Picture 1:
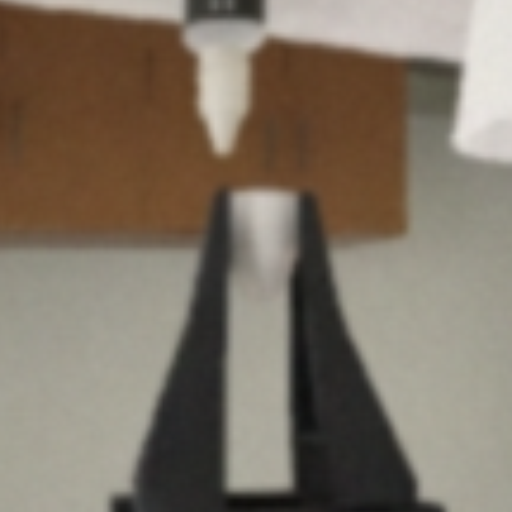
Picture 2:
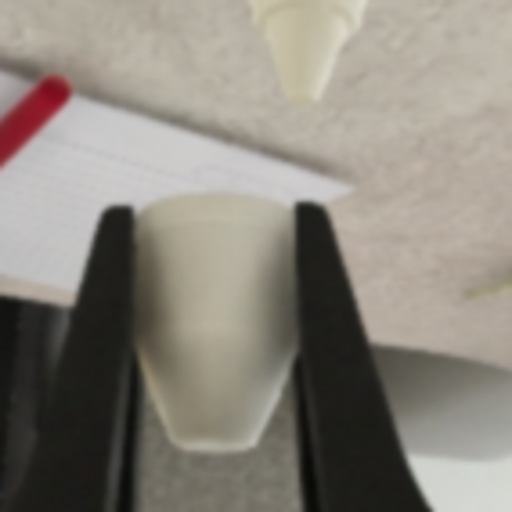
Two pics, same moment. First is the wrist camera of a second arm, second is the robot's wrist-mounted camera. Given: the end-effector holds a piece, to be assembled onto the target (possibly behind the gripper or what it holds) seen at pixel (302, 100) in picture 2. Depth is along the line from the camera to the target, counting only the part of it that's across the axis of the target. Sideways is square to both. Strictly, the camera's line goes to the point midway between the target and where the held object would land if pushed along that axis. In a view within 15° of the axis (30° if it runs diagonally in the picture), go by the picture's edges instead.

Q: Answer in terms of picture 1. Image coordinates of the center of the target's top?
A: (223, 153)

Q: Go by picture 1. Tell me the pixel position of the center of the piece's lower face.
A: (261, 196)

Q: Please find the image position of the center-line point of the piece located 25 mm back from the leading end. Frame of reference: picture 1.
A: (261, 299)

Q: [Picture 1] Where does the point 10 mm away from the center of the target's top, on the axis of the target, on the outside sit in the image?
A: (223, 193)

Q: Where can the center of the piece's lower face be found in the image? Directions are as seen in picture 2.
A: (218, 221)

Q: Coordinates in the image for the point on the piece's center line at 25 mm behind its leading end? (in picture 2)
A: (213, 440)

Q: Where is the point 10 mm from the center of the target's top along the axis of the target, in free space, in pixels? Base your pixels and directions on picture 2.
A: (301, 182)

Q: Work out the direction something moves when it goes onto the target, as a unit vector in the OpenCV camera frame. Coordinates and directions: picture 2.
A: [0.05, -0.93, 0.36]

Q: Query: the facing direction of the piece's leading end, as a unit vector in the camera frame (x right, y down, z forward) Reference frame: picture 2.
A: [0.03, -0.94, 0.35]

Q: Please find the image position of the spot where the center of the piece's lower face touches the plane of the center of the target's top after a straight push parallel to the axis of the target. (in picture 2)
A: (222, 128)

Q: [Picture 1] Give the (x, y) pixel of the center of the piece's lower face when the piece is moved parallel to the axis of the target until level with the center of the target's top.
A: (261, 147)

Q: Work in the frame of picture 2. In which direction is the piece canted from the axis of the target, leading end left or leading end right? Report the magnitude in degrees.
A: left, 1°

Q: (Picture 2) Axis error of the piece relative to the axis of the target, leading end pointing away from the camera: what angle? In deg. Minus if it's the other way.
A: -1

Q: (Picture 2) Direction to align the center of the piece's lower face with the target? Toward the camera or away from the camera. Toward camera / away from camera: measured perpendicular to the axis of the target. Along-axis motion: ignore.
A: toward

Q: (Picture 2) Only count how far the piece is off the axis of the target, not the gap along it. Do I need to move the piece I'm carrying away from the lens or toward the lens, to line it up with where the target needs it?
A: I need to move it toward the lens.

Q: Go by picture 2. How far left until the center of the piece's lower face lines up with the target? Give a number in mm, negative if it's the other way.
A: -9

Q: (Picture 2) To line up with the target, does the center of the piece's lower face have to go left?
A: no
